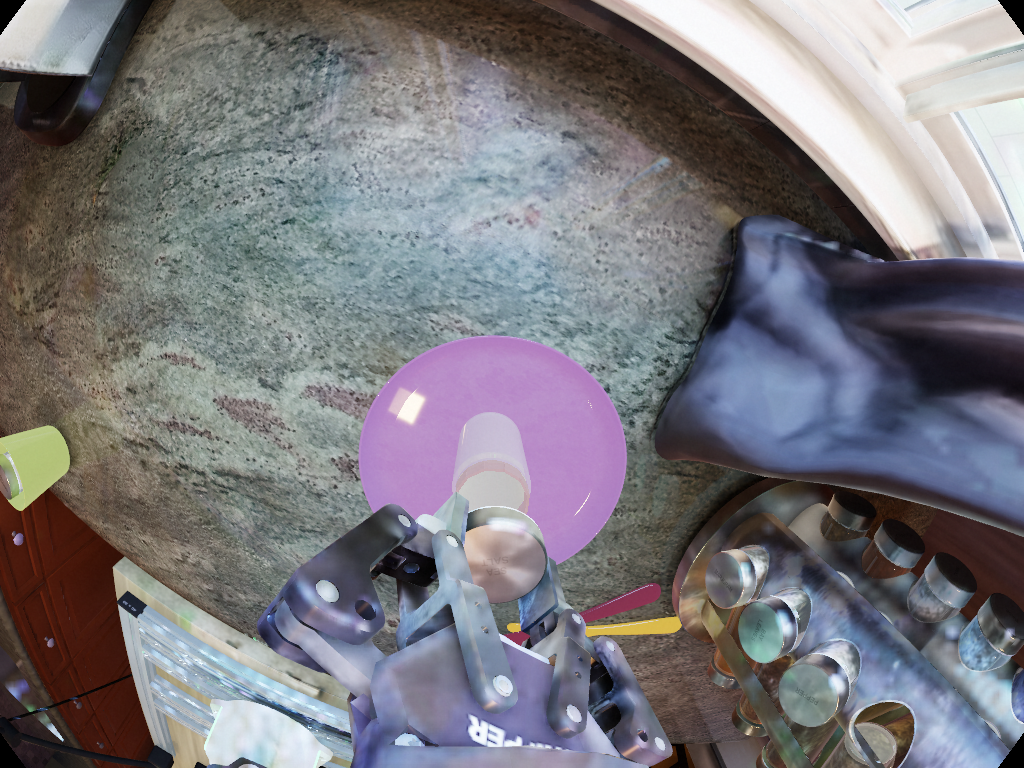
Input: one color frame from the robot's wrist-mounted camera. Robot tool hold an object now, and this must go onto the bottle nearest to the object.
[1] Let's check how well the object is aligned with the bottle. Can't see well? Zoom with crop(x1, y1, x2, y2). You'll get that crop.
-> crop(430, 420, 600, 590)
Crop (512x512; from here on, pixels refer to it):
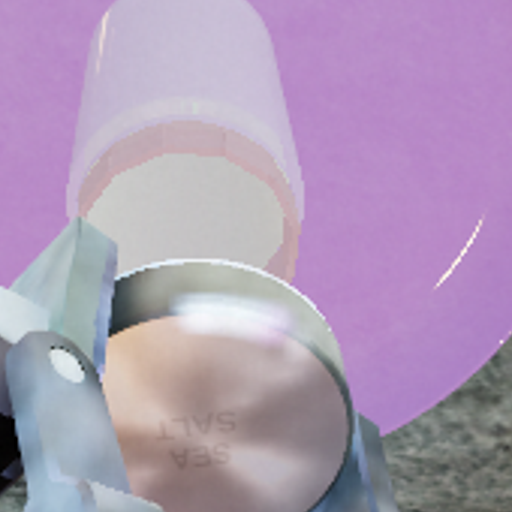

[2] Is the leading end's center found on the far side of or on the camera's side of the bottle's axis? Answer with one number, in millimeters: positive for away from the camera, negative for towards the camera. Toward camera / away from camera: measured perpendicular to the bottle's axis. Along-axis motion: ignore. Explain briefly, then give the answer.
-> Leading end at (193, 386), bottle at (186, 247)
Gap along the axis ≈ 32.1 mm
Pushed straight on, it lands at (189, 278)
Its miss has a component of 31.6 px away from the camera
Scale that way ≈ 5.04 px/mm
Offset = 31.6 / 5.04 = 6.3 mm
Answer: 6.3

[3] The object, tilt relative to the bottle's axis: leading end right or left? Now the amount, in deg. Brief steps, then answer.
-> Leading end at (193, 386)
10 mm back along its center line: (196, 424)
If it were straight, that would be at (195, 426)
The difference has a component of 1.3 px right
At about 7.06 px/mm, that's 1.3 / 7.06 = 0.2 mm
Its back end leans asin(0.2 / 10) = 1° that way, so its leading end points left
Answer: Left, 1°

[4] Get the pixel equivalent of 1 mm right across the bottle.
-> 5.9

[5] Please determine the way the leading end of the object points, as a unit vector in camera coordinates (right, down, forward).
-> [-0.08, -0.21, 0.97]
